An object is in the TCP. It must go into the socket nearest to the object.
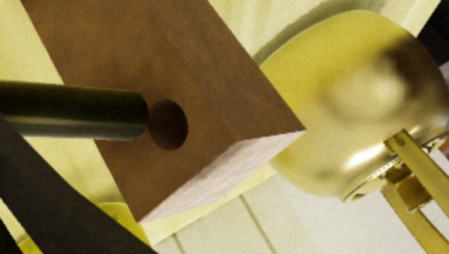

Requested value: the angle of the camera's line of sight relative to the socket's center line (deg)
36 degrees
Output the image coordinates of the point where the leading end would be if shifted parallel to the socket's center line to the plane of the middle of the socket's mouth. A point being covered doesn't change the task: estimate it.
[155, 113]
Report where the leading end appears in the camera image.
[131, 115]
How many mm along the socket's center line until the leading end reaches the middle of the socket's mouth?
11 mm
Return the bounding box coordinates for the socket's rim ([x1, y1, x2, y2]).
[147, 99, 188, 150]
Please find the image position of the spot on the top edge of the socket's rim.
[163, 99]
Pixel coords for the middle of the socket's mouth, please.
[167, 124]
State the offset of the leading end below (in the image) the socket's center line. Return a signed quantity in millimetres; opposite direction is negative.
-4
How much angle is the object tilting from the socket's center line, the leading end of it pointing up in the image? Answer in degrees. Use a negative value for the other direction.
-4
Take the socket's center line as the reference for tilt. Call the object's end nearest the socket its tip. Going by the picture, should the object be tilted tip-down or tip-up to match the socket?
tip-up
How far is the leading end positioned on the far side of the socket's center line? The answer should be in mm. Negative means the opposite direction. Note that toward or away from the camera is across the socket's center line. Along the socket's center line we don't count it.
4
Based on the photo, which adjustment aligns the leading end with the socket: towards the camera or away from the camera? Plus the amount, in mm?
towards, 4 mm
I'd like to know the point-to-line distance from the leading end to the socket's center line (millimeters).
5 mm
